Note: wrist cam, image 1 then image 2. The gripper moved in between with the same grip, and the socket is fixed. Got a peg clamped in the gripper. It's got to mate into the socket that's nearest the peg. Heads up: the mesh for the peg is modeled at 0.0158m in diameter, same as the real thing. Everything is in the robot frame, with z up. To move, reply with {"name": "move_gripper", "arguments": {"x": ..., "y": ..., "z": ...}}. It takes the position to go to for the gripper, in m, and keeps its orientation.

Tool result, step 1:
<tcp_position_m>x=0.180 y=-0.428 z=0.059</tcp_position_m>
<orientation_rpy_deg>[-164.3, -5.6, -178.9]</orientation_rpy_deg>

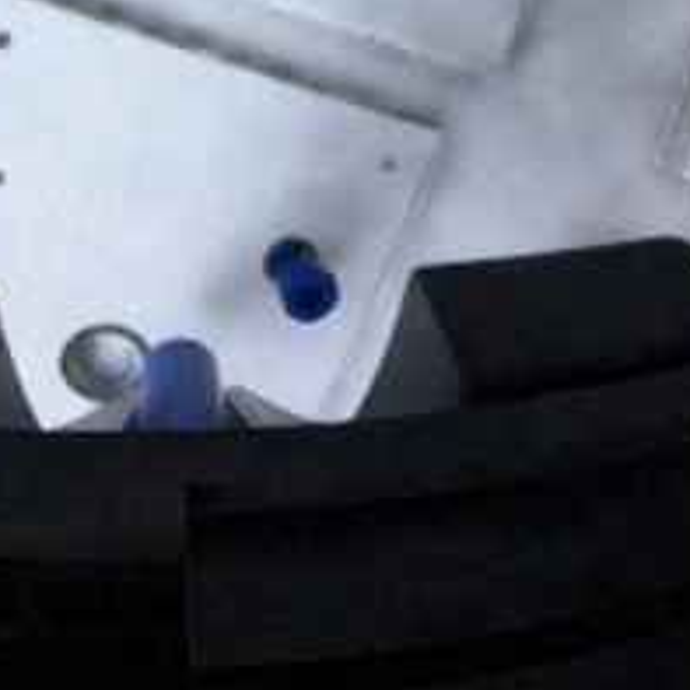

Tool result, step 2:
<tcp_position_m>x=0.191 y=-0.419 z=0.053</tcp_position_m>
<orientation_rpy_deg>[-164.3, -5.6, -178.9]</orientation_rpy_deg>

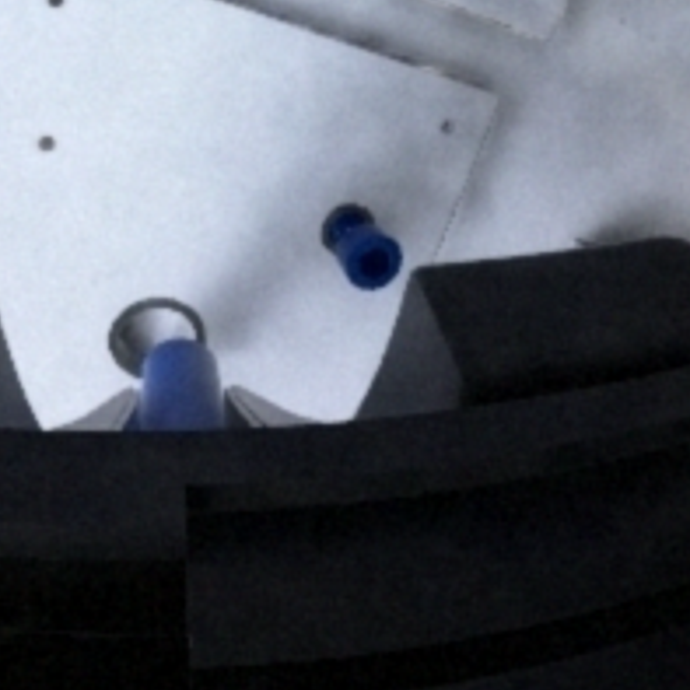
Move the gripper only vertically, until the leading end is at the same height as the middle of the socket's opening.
{"name": "move_gripper", "arguments": {"x": 0.191, "y": -0.419, "z": 0.040}}

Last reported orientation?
[-164.3, -5.6, -178.9]

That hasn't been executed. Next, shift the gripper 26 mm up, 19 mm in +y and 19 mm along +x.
{"name": "move_gripper", "arguments": {"x": 0.210, "y": -0.400, "z": 0.079}}

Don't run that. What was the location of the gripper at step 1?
x=0.180 y=-0.428 z=0.059
